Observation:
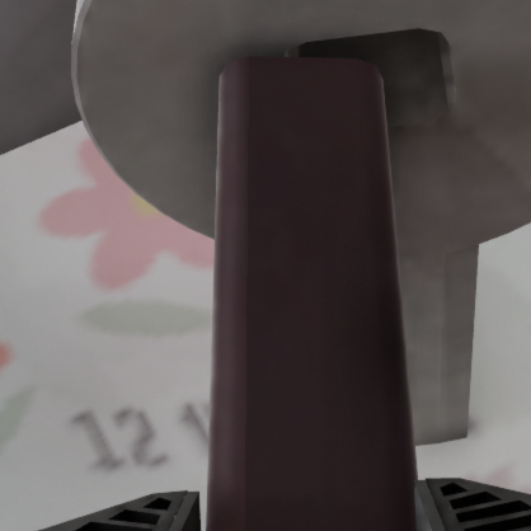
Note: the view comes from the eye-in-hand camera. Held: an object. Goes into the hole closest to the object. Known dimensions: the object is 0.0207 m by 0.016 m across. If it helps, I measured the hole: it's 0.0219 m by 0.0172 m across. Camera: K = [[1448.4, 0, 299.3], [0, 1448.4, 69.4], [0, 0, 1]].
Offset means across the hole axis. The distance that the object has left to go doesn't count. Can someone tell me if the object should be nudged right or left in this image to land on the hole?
It should be nudged right.

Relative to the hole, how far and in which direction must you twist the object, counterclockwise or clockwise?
Twist it 11° counterclockwise.

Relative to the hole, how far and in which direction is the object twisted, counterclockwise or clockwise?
It's twisted 11° clockwise.
